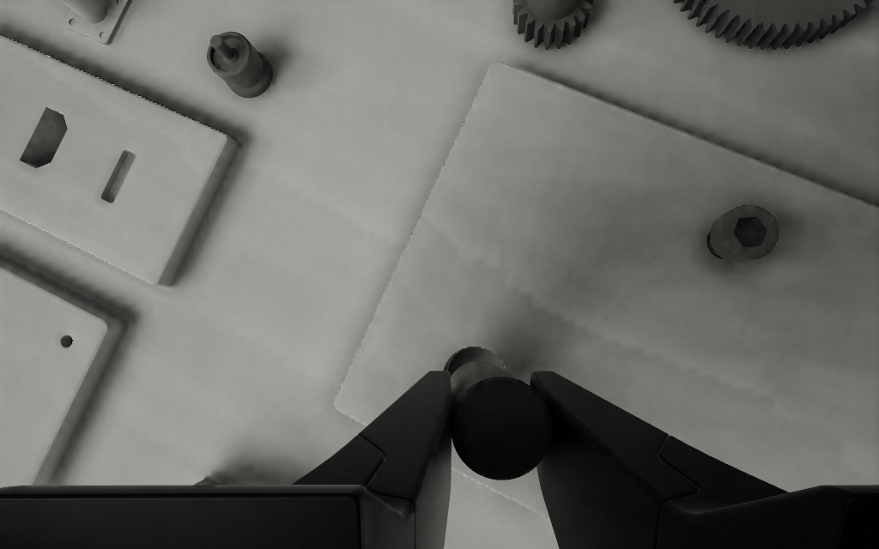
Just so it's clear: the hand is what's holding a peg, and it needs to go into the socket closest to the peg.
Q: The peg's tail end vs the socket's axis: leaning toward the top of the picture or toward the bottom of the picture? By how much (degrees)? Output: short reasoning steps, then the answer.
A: Leading end at (478, 393)
30 mm back along its center line: (490, 411)
If it were straight, that would be at (471, 411)
The difference has a component of 0.1 px toward the top of the picture
At about 5.34 px/mm, that's 0.1 / 5.34 = 0.0 mm
Its tail end leans asin(0.0 / 30) = 0° that way
Answer: 0 degrees
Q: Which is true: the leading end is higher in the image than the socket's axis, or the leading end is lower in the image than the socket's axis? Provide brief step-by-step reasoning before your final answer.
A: Leading end at (478, 393), socket at (474, 379)
Gap along the axis ≈ 10.2 mm
Pushed straight in, it lands at (480, 389)
Its miss has a component of 10.4 px toward the bottom of the picture
Scale that way ≈ 3.88 px/mm
Offset = 10.4 / 3.88 = 2.7 mm
Answer: lower
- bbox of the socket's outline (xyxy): [442, 346, 506, 411]
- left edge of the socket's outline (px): (442, 378)
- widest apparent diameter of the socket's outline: 65 px
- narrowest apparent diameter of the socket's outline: 63 px
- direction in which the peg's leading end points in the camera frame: [0.00, 0.10, 1.00]
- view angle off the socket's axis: 6 degrees
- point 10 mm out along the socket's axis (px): (472, 382)
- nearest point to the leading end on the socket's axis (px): (472, 382)
